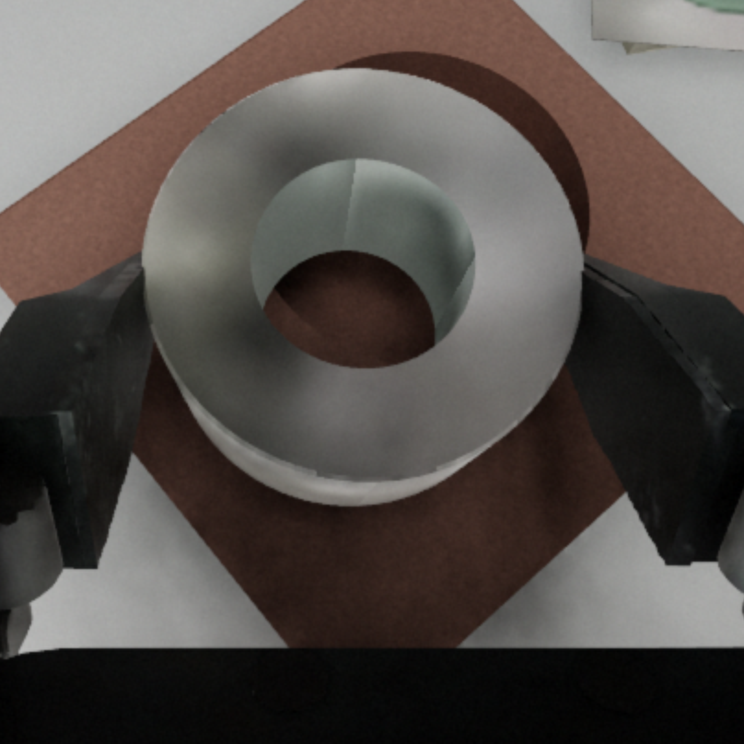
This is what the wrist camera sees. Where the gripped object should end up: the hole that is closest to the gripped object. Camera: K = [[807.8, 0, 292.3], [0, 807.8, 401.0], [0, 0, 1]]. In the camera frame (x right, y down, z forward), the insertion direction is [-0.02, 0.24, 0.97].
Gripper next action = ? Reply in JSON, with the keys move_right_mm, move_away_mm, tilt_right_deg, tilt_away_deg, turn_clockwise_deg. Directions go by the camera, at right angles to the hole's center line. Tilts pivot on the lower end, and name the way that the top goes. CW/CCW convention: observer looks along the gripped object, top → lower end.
{"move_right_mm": 4.9, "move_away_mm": 29.8, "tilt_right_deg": 1, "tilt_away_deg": 1, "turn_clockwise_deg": 0}
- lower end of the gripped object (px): [346, 332]
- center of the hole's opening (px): [418, 200]
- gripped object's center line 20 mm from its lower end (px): [355, 292]
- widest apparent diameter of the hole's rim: 346 px
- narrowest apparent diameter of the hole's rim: 311 px
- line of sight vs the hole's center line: 29 degrees
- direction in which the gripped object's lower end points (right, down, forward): [0.00, 0.23, 0.97]

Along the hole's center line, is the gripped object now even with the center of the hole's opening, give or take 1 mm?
yes
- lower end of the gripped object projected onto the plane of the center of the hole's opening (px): [346, 333]
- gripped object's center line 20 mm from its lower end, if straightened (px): [358, 291]
